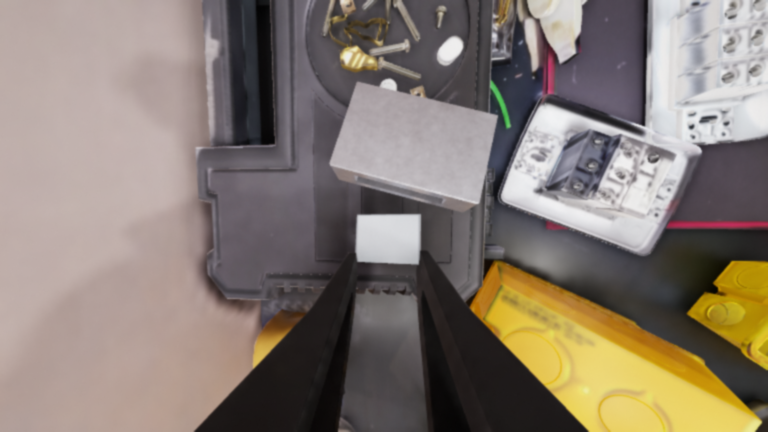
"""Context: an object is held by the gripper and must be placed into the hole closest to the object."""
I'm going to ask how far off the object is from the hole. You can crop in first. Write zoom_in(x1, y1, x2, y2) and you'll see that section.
zoom_in(290, 120, 490, 320)
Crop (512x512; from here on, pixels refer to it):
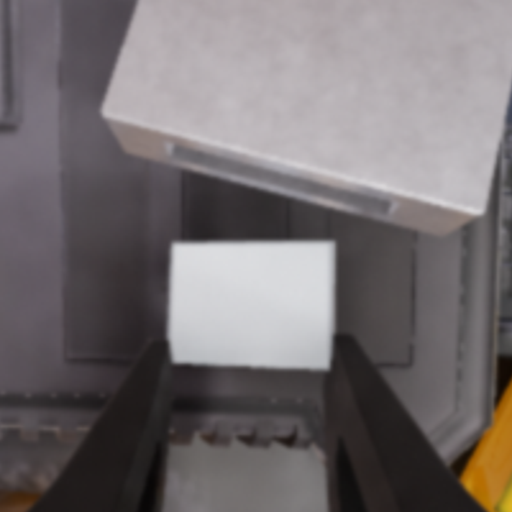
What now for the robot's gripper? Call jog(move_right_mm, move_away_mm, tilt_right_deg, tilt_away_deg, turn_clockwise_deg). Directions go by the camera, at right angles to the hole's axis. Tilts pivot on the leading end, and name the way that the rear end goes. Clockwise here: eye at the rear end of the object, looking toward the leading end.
jog(1.5, -20.9, -14, -1, 13)
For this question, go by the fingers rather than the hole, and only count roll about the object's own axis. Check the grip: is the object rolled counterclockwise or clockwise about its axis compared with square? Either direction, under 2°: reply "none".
Counterclockwise
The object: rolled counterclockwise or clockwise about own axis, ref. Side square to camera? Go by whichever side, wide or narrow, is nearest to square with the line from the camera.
Counterclockwise
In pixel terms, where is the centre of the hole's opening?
x=279, y=179
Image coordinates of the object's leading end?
x=251, y=242
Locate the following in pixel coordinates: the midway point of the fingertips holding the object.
x=249, y=360
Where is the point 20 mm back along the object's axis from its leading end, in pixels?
x=248, y=364
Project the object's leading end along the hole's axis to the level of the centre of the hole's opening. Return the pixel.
x=260, y=211
